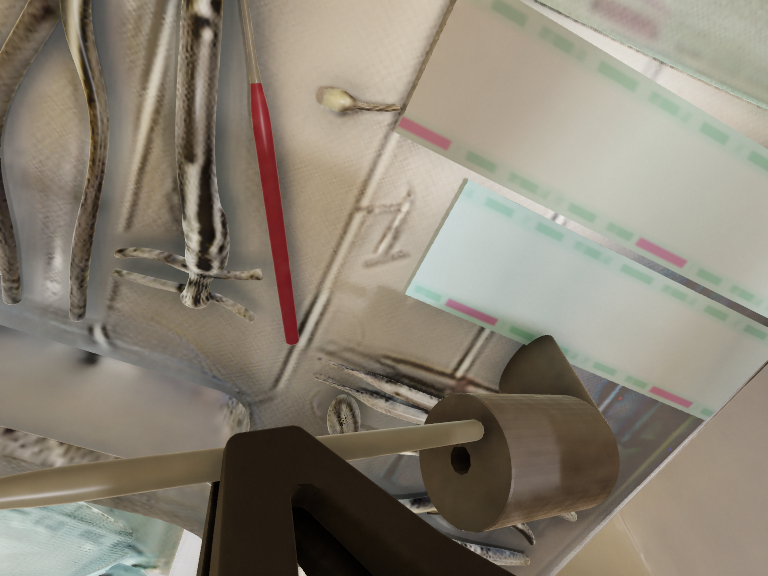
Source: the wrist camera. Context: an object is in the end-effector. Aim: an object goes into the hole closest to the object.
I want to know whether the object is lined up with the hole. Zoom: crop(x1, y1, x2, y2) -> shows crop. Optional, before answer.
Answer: crop(370, 350, 570, 550)
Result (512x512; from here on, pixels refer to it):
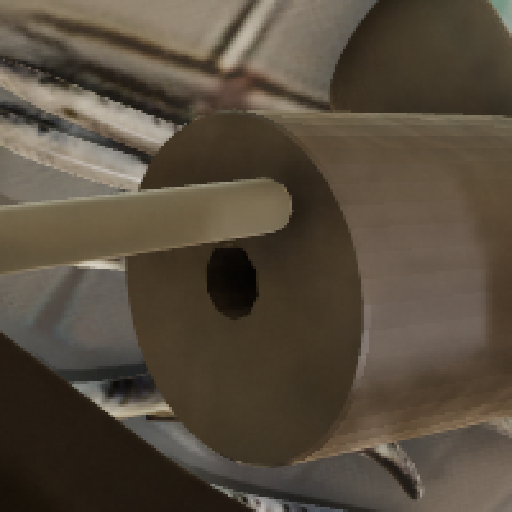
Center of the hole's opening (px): (231, 281)
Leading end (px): (275, 204)
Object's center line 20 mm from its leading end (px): (133, 222)
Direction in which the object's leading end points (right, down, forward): [0.79, 0.10, 0.61]
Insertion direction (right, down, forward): [0.81, 0.14, 0.56]
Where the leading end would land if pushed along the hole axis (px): (287, 203)
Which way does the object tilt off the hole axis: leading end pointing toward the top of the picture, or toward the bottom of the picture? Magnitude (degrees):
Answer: 3° up
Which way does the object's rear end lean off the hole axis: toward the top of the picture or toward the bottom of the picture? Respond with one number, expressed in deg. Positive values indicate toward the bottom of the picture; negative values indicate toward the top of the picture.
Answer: 3
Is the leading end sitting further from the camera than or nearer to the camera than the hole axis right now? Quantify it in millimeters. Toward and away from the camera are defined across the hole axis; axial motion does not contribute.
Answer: 9.6 mm nearer
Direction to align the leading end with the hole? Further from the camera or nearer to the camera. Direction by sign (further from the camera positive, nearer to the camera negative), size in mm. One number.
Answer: 9.6
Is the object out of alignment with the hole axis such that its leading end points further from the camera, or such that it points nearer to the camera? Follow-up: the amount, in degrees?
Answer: 2° further
